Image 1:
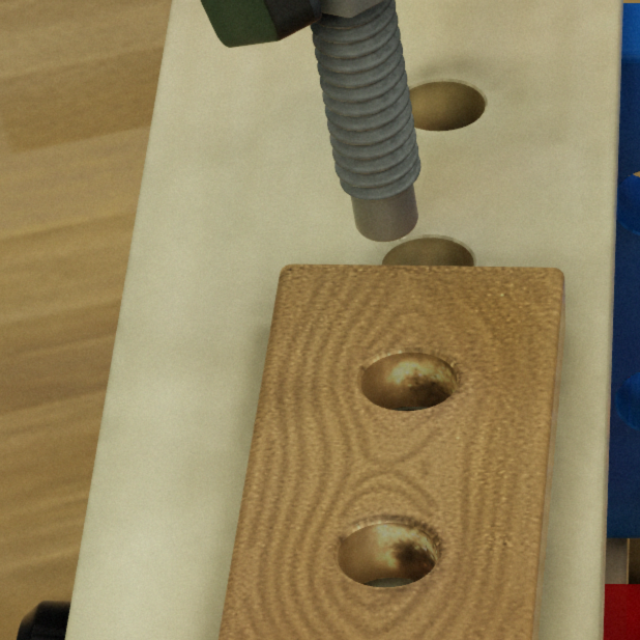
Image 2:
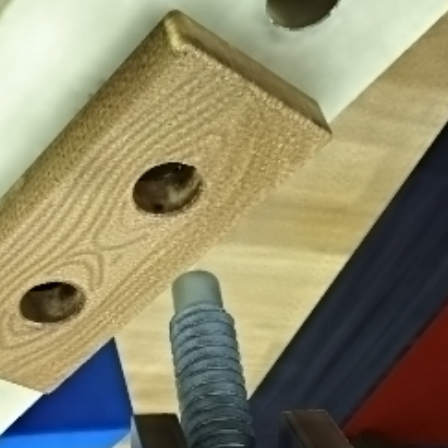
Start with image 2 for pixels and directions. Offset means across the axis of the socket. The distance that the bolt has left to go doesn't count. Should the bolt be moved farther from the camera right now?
Yes
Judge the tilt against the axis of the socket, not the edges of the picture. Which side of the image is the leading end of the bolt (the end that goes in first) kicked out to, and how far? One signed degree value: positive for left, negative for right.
-6.9°
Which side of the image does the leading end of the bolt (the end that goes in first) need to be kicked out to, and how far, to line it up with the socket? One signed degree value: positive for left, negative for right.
6.9°
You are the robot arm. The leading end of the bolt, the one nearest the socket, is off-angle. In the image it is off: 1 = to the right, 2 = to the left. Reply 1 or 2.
1
